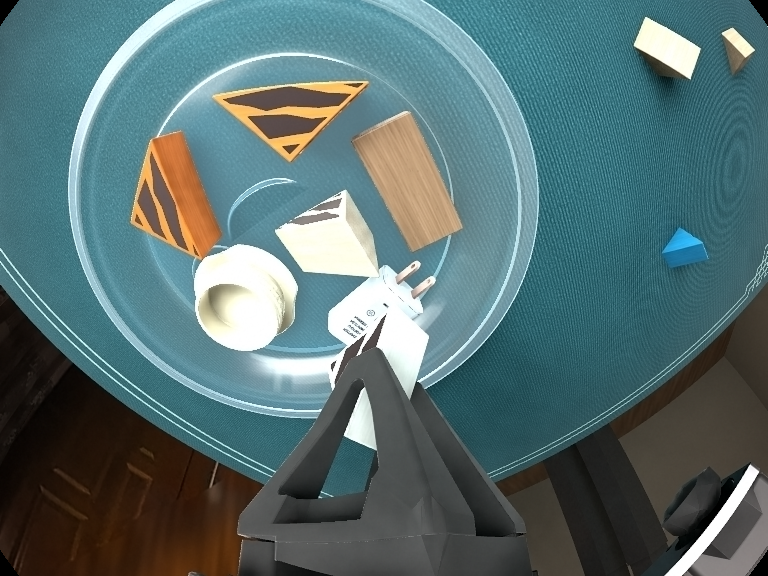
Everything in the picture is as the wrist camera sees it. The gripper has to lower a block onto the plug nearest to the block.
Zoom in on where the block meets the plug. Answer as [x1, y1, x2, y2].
[250, 240, 450, 440]
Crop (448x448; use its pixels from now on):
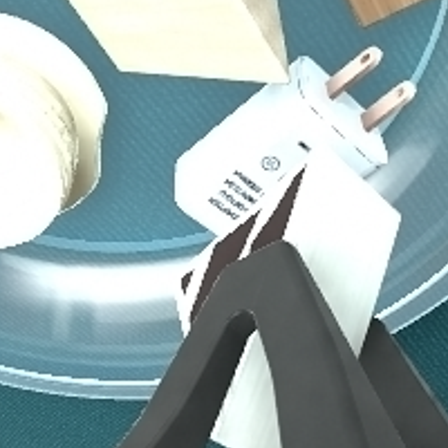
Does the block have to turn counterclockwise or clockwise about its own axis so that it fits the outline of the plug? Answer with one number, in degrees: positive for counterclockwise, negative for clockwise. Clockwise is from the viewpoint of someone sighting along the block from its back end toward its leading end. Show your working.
Across its leading end, its midline runs from x=217, y=309 to x=363, y=179
Matched to the plug, that would run from x=220, y=311 to x=360, y=177
So it's rolled about 3° clockwise
Answer: 3
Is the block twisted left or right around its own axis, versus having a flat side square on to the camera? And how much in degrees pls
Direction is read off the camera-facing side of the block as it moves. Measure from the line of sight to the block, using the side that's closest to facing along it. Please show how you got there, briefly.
Across its leading end, its midline runs from x=217, y=309 to x=363, y=179
Square to the camera, that would run from x=196, y=288 to x=379, y=204
So it's rolled about 22° left
Answer: left, 22°
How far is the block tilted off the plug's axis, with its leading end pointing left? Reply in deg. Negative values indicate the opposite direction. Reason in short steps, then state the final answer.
Leading end at x=288, y=246
10 mm back along its center line: x=302, y=277
If it were straight, that would be at x=292, y=282
The difference has a component of 10.7 px right
At about 5.16 px/mm, that's 10.7 / 5.16 = 2.1 mm
Its back end leans asin(2.1 / 10) = 12° that way, so its leading end points left
Answer: 12
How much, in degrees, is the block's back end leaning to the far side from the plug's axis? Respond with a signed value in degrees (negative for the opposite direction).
-5
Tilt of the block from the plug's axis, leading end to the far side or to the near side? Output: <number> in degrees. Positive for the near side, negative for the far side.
-5
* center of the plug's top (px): x=281, y=187
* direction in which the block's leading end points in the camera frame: [-0.29, -0.43, 0.86]
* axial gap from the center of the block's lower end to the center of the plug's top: 21.4 mm
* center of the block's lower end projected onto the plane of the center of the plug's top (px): x=281, y=181
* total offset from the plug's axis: 1.8 mm
